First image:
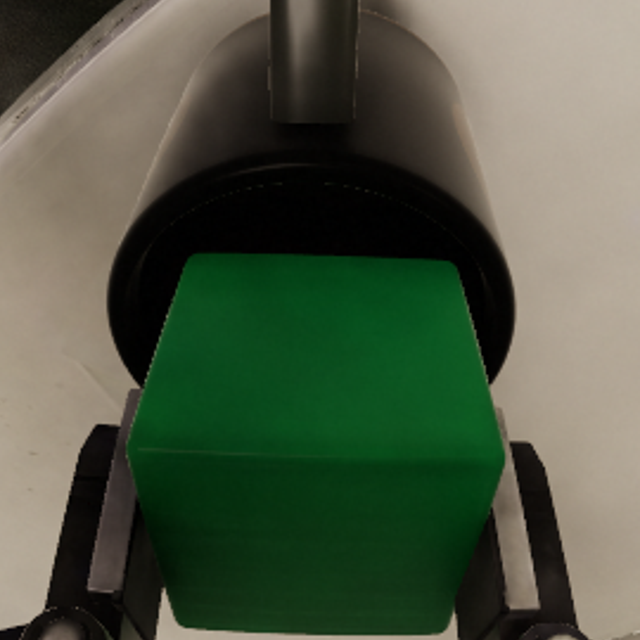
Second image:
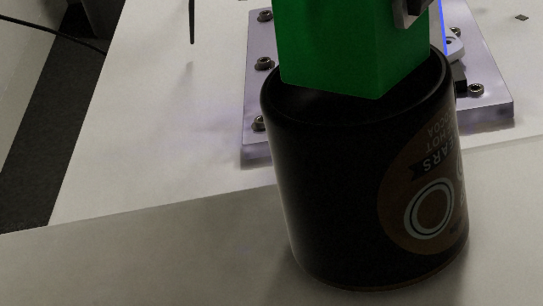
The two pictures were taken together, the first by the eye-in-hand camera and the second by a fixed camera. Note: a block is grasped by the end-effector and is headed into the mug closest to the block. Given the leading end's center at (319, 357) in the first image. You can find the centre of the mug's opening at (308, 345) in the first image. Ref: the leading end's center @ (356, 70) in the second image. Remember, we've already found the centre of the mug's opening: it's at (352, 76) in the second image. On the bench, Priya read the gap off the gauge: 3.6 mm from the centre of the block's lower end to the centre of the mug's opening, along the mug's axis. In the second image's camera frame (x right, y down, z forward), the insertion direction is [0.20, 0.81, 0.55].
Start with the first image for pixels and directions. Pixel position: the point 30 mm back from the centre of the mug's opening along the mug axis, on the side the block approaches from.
(301, 464)

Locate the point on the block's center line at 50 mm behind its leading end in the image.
(313, 566)

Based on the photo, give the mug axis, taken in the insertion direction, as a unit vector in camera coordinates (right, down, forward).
[0.02, -0.72, 0.70]

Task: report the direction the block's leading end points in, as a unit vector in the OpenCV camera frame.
[0.00, -0.63, 0.78]

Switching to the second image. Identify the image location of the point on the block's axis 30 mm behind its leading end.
(351, 6)

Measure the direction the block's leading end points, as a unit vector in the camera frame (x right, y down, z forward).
[0.12, 0.87, 0.48]

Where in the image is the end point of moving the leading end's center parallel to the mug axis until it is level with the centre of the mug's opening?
(357, 76)

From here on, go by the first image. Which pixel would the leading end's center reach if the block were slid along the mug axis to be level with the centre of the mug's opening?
(319, 344)

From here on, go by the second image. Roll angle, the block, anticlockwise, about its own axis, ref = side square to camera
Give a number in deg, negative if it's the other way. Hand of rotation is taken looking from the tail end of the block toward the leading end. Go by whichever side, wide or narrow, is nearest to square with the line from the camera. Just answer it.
-32

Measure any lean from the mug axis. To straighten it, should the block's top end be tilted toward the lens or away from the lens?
Toward the lens, 5 degrees.

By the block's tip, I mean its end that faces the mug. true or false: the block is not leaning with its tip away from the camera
true

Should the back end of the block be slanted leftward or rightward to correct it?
It should be slanted leftward.

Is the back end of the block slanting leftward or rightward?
It slants rightward.

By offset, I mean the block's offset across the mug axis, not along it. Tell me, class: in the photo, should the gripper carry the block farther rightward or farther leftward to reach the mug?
It should carry it farther leftward.

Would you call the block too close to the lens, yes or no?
Yes
